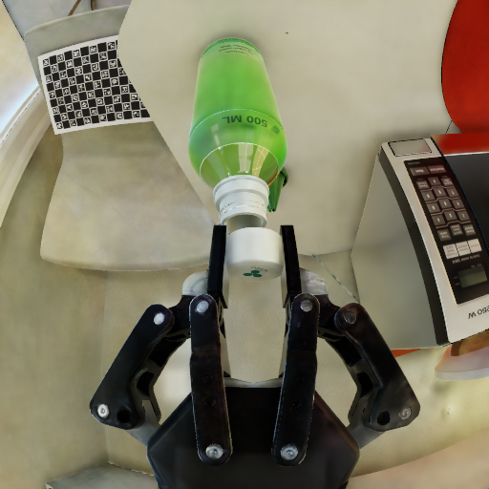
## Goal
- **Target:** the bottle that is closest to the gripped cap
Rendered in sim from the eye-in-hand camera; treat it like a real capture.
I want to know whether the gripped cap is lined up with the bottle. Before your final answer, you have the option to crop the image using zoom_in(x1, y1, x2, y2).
zoom_in(200, 190, 310, 300)
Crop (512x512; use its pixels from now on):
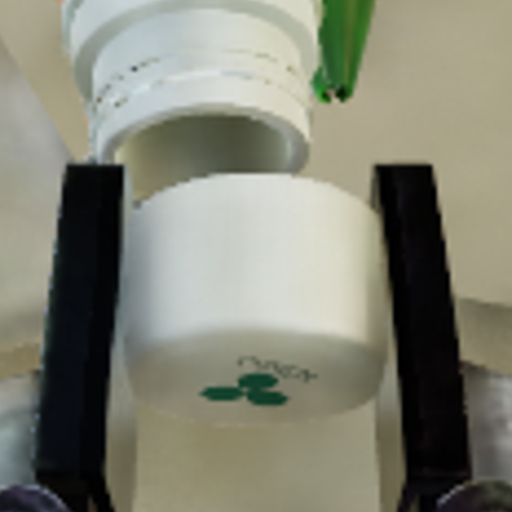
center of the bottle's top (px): x=203, y=162
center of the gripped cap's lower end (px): x=254, y=238
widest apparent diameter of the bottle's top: 213 px
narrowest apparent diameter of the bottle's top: 106 px
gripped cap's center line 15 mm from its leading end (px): x=254, y=363
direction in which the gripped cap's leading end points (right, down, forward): [0.02, -0.88, 0.47]
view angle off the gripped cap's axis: 61°
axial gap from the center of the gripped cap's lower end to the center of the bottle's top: 10.1 mm
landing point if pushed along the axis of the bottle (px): x=246, y=160
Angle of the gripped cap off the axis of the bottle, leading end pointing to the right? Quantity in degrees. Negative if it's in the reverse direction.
5
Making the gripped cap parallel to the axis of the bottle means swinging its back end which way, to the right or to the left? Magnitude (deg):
right, 5°
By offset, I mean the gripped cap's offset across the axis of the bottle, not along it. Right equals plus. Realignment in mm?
-5.0 mm
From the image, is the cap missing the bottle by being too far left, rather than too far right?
No
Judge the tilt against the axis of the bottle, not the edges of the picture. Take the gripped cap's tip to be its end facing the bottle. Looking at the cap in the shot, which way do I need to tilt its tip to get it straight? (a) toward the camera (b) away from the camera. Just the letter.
a
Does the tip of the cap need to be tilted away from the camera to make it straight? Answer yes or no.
no
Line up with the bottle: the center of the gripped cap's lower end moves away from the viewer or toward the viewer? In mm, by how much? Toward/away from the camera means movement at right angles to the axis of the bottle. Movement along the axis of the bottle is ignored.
toward, 0.3 mm
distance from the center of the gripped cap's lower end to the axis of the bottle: 5.0 mm
